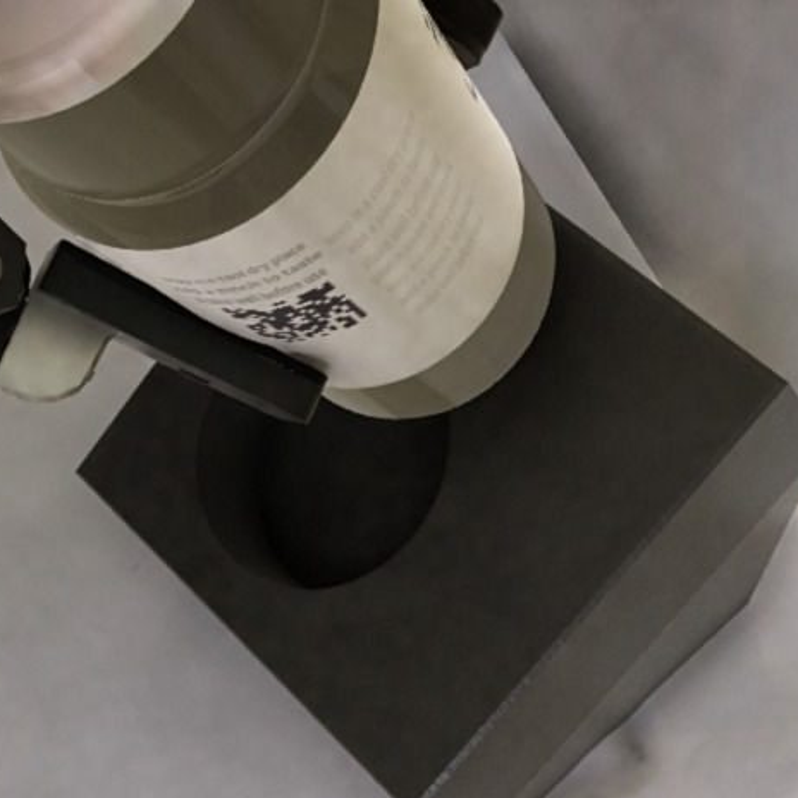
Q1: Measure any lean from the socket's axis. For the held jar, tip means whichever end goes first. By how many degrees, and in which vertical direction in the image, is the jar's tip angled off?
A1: 2° up

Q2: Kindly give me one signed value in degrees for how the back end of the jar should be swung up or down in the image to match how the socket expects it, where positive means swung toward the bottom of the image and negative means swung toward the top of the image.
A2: -2°

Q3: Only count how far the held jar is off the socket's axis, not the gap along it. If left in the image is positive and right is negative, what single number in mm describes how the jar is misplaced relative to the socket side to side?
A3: -22.8 mm

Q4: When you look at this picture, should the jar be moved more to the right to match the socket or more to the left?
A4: left

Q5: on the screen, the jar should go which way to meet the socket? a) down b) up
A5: a

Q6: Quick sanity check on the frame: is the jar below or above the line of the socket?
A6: Above

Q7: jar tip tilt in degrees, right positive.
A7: -6

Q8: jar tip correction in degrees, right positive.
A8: 6

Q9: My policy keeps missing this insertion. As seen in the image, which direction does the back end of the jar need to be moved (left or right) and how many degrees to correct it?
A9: Left, 6 degrees
